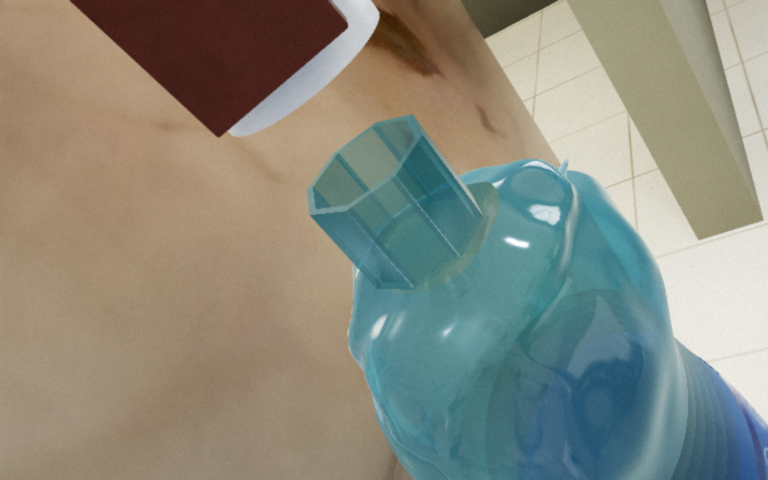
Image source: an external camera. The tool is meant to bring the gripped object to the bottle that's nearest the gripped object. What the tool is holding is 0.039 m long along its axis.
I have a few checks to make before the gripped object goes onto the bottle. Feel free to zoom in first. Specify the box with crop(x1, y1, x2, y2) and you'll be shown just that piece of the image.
crop(180, 0, 480, 300)
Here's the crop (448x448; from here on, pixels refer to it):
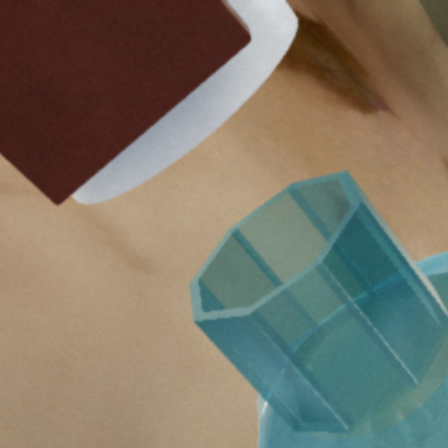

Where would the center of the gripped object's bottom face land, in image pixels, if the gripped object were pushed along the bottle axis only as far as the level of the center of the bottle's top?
(285, 233)

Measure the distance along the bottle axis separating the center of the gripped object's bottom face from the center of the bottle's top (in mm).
19.4 mm

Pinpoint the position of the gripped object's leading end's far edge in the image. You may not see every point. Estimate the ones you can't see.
(160, 80)

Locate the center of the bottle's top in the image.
(271, 244)

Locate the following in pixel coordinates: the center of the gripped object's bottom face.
(181, 104)

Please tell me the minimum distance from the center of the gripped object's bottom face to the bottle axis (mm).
2.1 mm
